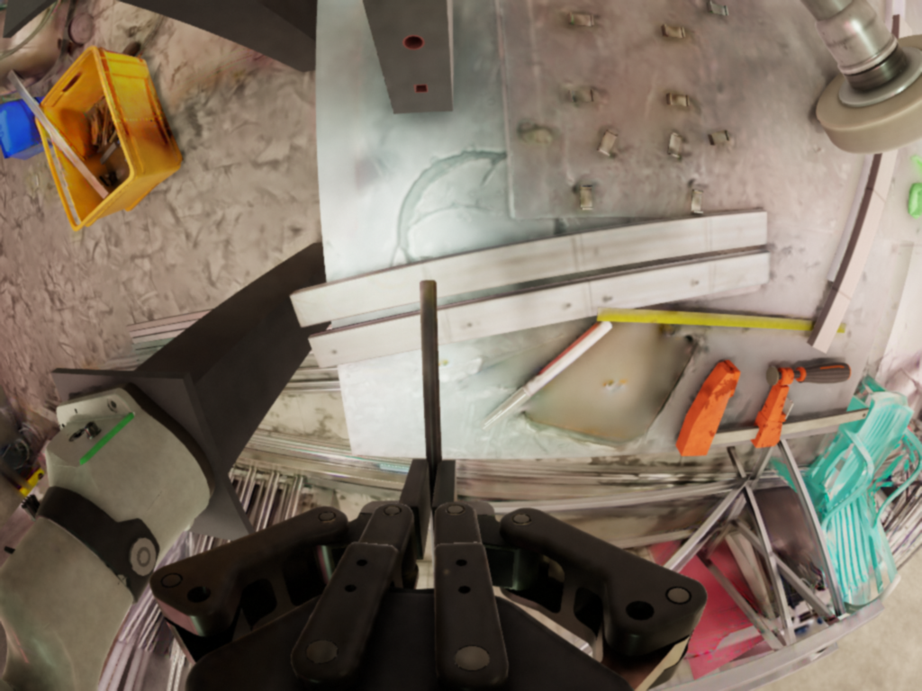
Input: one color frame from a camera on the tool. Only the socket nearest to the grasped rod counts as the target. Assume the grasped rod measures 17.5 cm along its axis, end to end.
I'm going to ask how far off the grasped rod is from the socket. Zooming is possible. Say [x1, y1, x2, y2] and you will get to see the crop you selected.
[170, 0, 660, 490]
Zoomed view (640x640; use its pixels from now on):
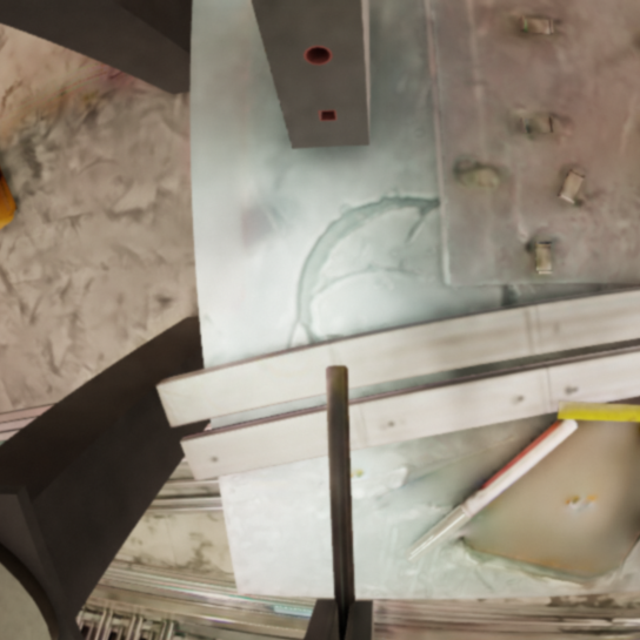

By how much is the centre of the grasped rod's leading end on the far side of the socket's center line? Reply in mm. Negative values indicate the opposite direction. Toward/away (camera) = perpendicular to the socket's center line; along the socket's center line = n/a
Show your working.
Leading end at [336, 365], socket at [318, 55]
Gap along the axis ≈ 112.2 mm
Pushed straight in, it lands at [342, 61]
Its miss has a component of 5.3 px to the far side
Scale that way ≈ 1.9 px/mm
Offset = 5.3 / 1.9 = 2.8 mm
Final answer: +2.8

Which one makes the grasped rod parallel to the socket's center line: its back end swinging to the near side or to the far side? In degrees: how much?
Near side, 11 degrees

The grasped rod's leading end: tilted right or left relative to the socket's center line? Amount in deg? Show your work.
Leading end at [336, 365]
50 mm back along its center line: [342, 544]
If it were straight, that would be at [337, 551]
The difference has a component of 6.0 px right
At about 3.64 px/mm, that's 6.0 / 3.64 = 1.6 mm
Its back end leans asin(1.6 / 50) = 2° that way, so its leading end points left
Final answer: Left, 2 degrees

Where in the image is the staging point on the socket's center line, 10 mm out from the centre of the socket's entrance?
[316, 74]

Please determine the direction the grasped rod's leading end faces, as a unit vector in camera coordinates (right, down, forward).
[-0.02, -0.99, -0.12]

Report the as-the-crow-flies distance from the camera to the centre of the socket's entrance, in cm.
20.2 cm

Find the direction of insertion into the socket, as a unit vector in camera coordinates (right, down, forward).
[-0.01, -1.00, 0.07]
